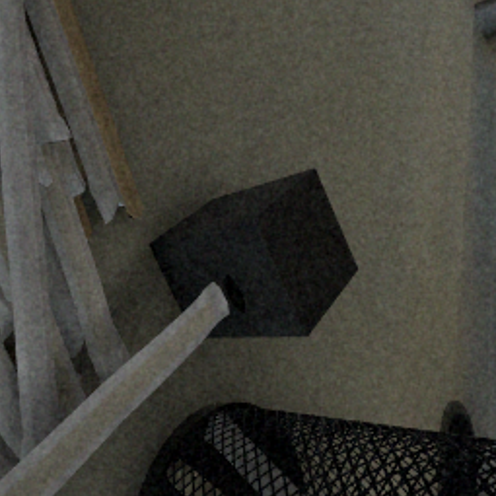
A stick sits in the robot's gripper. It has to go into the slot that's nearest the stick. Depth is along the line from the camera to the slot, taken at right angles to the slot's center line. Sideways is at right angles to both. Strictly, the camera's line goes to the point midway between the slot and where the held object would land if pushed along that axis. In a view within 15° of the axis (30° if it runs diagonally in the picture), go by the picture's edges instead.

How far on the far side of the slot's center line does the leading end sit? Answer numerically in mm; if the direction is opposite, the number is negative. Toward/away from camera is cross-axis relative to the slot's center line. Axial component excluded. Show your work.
Leading end at [221, 296], slot at [234, 293]
Gap along the axis ≈ 7.4 mm
Pushed straight in, it lands at [235, 283]
Its miss has a component of 8.0 px to the near side
Scale that way ≈ 2.39 px/mm
Offset = 8.0 / 2.39 = 3.3 mm
Answer: -3.3
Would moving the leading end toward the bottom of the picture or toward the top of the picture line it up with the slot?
Down
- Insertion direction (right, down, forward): [0.66, -0.41, 0.63]
